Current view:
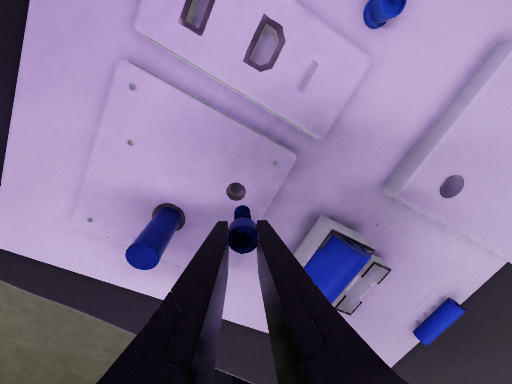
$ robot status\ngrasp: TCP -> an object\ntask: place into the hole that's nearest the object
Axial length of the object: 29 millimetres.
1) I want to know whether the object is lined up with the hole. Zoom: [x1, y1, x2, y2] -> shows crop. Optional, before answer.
[170, 150, 280, 260]
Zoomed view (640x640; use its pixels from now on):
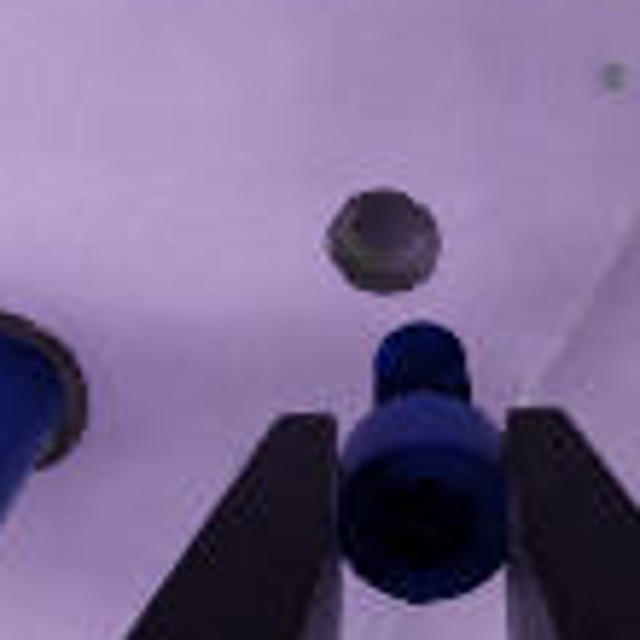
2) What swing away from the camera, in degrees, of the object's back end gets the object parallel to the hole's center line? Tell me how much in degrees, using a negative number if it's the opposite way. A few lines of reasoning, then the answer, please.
If it were straight, the object would be seen about 26° from end-on
It's seen about 23° from end-on
Its back end leans 26 - 23 = 3° nearer to the camera, so its leading end points further from the camera
Answer: 3
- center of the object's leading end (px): (420, 361)
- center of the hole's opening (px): (384, 243)
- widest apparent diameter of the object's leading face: 92 px
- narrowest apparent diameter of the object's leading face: 84 px
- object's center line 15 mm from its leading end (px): (421, 436)
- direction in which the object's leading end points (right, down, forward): [-0.06, -0.31, 0.95]
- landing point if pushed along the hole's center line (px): (418, 241)
